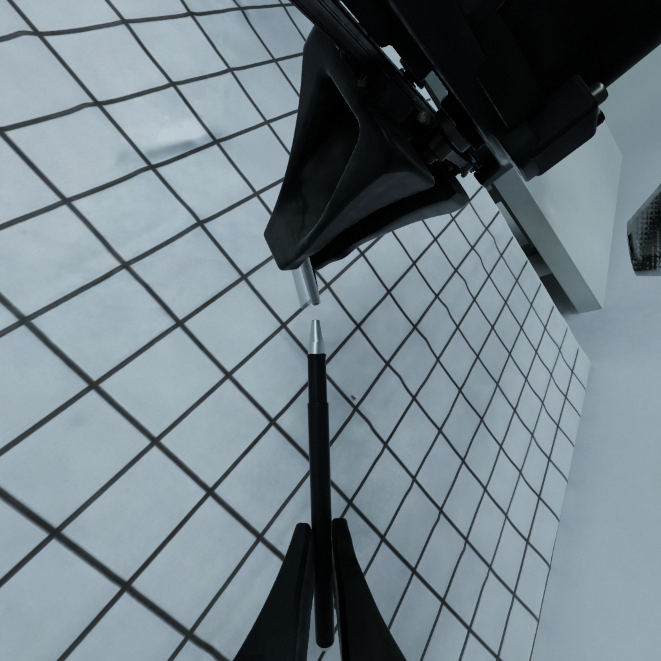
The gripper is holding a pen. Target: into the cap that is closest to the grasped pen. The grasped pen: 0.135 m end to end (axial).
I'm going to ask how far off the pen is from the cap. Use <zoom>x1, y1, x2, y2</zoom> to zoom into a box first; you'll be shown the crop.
<zoom>260, 280, 380, 400</zoom>
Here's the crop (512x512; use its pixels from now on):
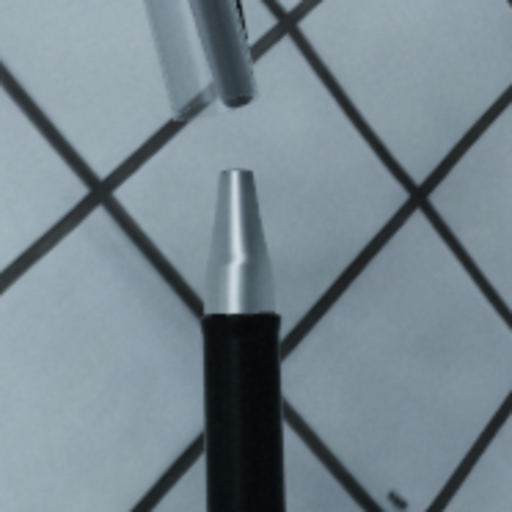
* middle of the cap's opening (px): (216, 108)
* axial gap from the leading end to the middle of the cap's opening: 0.73 cm
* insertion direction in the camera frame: [-0.25, -0.97, 0.06]
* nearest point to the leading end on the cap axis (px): (233, 173)
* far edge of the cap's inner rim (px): (218, 114)

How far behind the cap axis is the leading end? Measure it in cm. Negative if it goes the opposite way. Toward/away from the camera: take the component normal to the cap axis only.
-0.24

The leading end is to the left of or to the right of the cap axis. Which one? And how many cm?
0.03 cm right

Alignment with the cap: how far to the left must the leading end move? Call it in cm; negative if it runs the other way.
0.03
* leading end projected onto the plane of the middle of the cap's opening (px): (218, 103)
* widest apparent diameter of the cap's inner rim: 83 px
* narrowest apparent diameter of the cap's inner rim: 13 px
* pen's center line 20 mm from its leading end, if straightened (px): (283, 354)
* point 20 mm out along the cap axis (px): (263, 287)
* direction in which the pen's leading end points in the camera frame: [-0.03, -1.00, 0.09]

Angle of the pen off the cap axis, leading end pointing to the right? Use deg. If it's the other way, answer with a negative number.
13
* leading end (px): (236, 170)
